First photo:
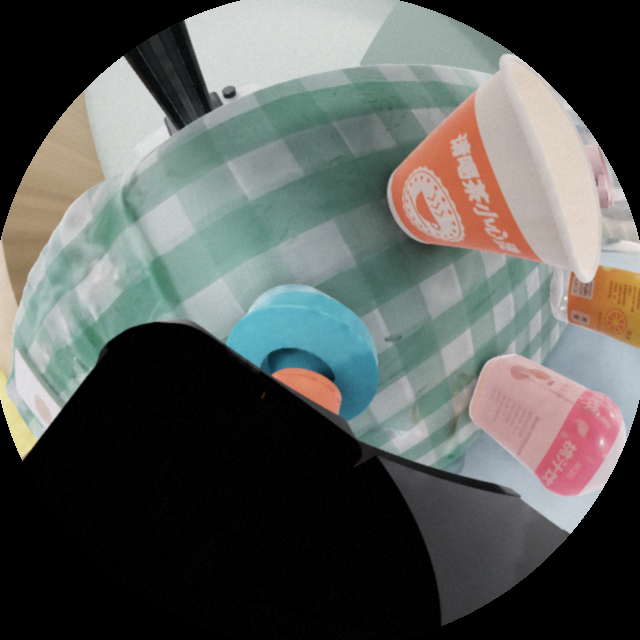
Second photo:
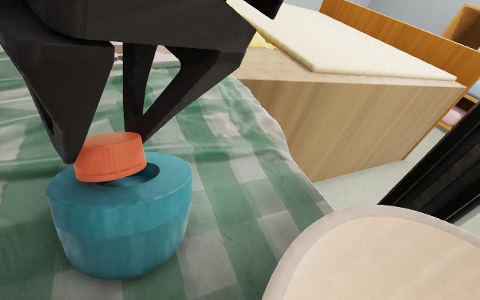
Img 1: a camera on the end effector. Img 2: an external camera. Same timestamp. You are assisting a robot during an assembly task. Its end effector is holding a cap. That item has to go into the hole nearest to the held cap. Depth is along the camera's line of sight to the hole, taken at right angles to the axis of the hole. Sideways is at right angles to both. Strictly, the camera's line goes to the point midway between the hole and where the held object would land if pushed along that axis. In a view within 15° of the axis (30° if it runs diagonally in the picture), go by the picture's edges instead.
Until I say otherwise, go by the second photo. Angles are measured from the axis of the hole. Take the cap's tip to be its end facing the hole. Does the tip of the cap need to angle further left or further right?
Further left

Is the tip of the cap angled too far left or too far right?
Too far right

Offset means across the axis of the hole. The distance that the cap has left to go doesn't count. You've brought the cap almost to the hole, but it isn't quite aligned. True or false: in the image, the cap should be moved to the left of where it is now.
False

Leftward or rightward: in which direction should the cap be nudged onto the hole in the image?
Rightward

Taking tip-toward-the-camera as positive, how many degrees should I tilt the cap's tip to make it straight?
-3.8 degrees

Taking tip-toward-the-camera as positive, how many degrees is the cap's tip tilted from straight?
3.8 degrees
